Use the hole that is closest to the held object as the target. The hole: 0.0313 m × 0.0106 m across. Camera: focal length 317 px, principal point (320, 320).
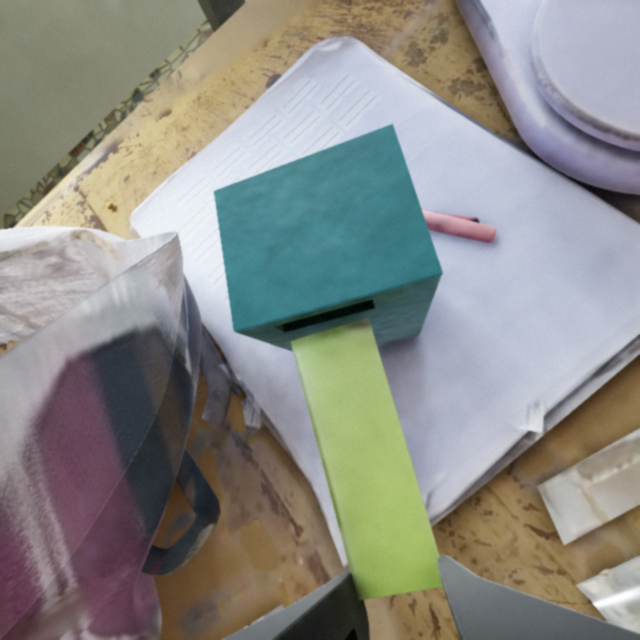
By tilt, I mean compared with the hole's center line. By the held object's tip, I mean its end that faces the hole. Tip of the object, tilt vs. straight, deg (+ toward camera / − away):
6.7°
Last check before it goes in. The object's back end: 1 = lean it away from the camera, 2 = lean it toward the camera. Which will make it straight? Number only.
2
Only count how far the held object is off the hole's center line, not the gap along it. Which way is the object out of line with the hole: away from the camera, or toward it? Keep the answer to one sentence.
It is out of line away from the camera.
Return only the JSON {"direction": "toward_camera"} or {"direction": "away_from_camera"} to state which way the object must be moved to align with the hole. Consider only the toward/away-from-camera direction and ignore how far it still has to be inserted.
{"direction": "toward_camera"}
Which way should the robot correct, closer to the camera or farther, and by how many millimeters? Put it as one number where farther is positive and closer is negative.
-2 mm
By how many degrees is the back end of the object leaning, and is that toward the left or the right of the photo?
3.0°, toward the right.
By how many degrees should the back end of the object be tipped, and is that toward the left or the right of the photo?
3.0°, toward the left.
